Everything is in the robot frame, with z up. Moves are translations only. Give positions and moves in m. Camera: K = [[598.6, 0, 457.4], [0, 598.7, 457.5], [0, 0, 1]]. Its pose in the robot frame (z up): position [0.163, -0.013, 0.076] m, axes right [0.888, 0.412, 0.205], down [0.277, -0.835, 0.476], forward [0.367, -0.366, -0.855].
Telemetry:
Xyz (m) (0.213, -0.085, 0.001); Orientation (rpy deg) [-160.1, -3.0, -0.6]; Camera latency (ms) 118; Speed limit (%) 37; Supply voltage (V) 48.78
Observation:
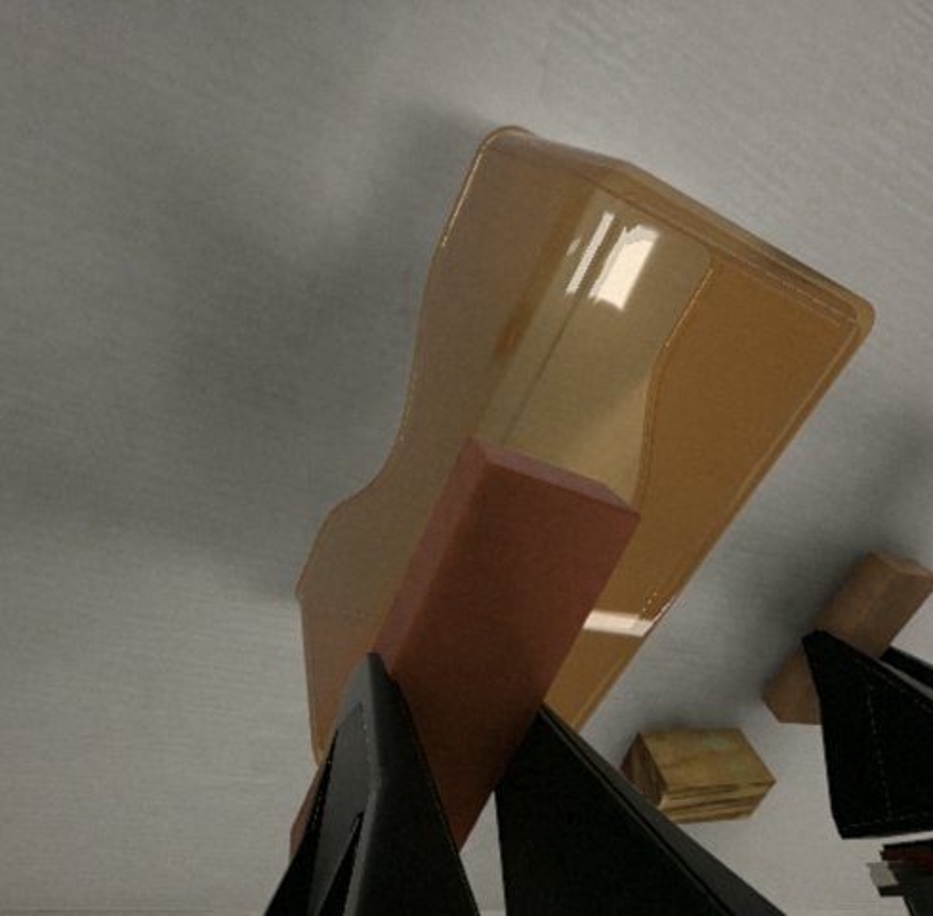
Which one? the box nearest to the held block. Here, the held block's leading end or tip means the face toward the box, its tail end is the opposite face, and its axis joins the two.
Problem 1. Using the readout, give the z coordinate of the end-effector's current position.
0.001
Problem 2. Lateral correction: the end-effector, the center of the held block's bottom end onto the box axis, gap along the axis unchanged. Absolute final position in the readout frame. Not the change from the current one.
(0.240, -0.067, 0.001)
